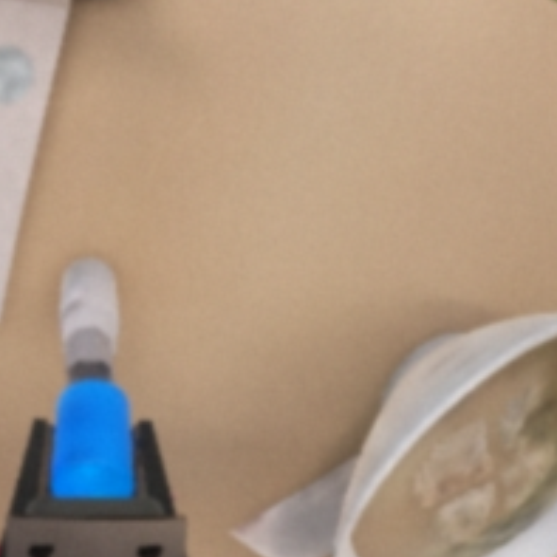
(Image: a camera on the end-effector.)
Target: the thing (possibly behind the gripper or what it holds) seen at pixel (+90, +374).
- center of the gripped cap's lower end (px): (93, 407)
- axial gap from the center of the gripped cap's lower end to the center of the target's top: 24 mm
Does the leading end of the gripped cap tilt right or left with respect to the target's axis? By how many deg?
right, 1°
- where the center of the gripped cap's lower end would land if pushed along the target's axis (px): (92, 367)
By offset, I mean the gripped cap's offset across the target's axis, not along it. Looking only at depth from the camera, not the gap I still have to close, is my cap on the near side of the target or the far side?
It's on the near side.
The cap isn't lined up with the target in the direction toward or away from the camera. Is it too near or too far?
Too near
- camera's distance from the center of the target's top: 22.5 cm
